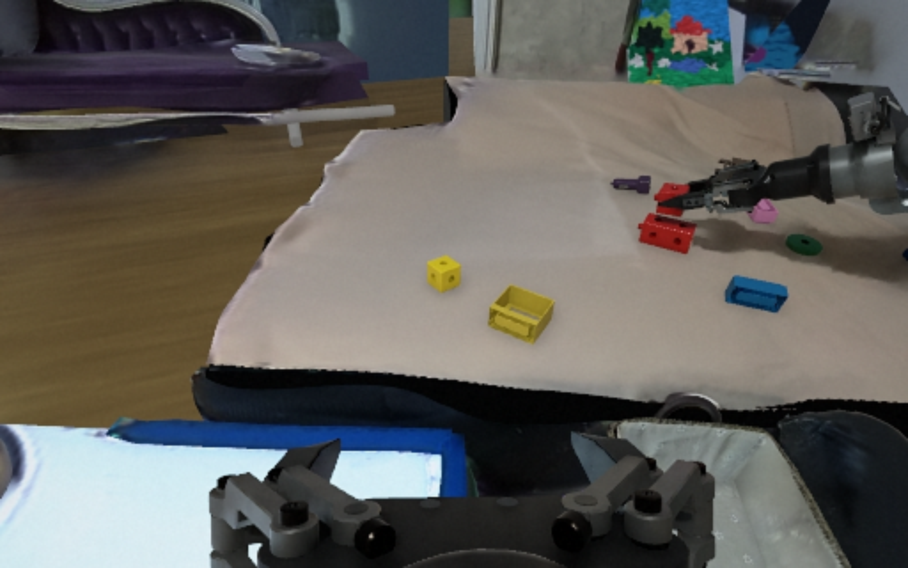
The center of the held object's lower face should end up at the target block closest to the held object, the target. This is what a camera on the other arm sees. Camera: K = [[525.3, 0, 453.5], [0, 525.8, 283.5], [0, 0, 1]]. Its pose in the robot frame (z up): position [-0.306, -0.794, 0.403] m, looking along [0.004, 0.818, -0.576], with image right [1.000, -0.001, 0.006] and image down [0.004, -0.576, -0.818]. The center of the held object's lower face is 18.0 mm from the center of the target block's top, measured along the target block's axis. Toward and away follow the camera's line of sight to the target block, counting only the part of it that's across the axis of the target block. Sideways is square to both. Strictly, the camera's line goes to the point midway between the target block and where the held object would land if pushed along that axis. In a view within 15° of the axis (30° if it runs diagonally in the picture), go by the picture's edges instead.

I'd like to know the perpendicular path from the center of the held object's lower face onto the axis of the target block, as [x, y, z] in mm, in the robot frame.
[2.6, -1.6, 0.0]
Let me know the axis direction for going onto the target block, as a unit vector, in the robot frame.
[0.00, 0.00, -1.00]
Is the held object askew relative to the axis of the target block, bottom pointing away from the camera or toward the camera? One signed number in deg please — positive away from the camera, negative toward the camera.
0
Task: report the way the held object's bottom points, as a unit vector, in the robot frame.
[0.09, -0.05, -0.99]
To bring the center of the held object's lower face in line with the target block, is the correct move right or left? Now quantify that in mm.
Can't tell exactly from this view: probably between 6.0 mm left and 5.0 mm right. I'd look again from closer, or from another side.
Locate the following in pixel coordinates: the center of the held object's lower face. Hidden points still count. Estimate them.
(671, 210)
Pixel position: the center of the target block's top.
(670, 222)
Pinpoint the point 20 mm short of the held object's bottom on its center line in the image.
(673, 197)
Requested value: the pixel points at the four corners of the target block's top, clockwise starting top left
(649, 212), (697, 223), (692, 233), (643, 221)
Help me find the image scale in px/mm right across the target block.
0.7
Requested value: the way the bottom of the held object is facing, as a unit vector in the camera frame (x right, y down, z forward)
[0.08, 0.84, 0.53]
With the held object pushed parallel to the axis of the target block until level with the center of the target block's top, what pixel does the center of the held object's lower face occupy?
(668, 221)
